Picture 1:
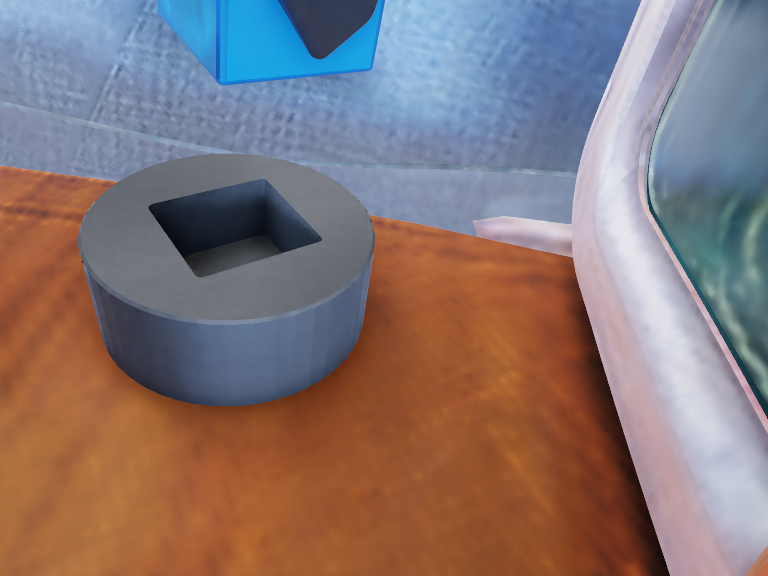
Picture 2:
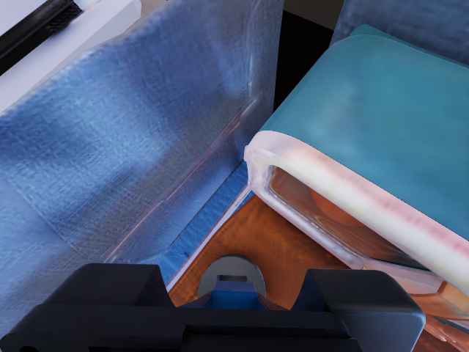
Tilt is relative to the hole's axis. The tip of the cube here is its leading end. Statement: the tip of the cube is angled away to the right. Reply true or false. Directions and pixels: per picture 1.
false

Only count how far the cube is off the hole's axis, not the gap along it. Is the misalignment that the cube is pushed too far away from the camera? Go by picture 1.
No

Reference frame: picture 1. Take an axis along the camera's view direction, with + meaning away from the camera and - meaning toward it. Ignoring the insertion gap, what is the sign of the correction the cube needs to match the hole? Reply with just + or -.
+

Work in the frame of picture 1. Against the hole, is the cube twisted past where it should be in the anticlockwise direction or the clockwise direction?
clockwise

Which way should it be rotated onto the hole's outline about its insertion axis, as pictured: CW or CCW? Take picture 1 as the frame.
CCW

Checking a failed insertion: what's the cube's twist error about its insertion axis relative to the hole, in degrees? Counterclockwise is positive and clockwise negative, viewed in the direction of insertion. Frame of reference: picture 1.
-1.7°

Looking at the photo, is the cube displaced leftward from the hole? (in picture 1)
No

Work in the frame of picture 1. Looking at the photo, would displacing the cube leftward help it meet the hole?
Yes

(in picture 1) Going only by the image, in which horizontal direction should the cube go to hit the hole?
Leftward

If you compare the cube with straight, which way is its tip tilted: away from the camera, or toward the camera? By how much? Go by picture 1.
Away from the camera, 3.6 degrees

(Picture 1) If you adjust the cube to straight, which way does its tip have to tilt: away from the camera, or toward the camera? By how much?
Toward the camera, 3.6 degrees

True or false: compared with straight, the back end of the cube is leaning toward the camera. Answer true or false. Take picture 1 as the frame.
true
